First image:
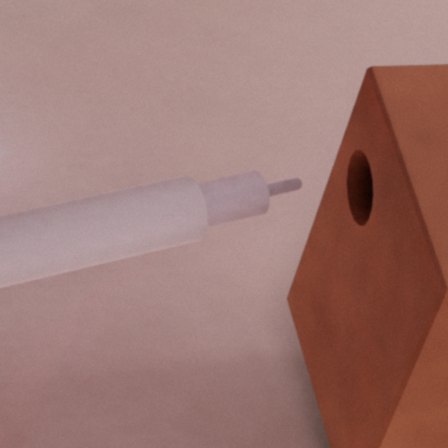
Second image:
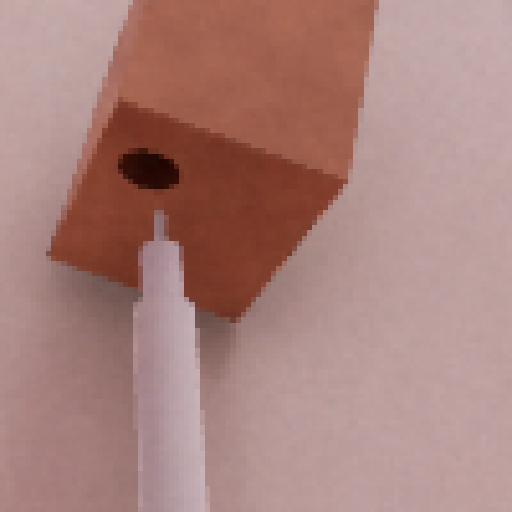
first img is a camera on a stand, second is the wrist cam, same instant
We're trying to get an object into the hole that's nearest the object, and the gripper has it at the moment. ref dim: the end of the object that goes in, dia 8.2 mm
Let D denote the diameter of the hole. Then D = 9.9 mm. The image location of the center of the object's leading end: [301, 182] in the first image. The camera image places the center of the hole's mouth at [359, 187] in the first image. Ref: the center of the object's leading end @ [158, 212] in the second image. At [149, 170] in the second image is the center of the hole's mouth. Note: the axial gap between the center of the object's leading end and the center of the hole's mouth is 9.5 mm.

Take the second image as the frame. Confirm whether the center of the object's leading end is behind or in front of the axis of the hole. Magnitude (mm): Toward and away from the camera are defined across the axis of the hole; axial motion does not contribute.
In front, 4 mm
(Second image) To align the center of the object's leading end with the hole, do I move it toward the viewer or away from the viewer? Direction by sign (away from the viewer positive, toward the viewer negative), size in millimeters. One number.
4
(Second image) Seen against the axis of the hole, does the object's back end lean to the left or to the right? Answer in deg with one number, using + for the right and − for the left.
15
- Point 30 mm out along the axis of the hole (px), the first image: [131, 198]
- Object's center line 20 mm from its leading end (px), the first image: [160, 214]
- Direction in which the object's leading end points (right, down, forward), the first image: [0.82, -0.21, 0.54]
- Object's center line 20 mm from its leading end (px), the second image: [164, 336]
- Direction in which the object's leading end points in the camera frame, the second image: [-0.05, -0.83, 0.55]
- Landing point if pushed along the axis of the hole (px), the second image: [172, 160]
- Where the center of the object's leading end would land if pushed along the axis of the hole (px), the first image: [372, 179]
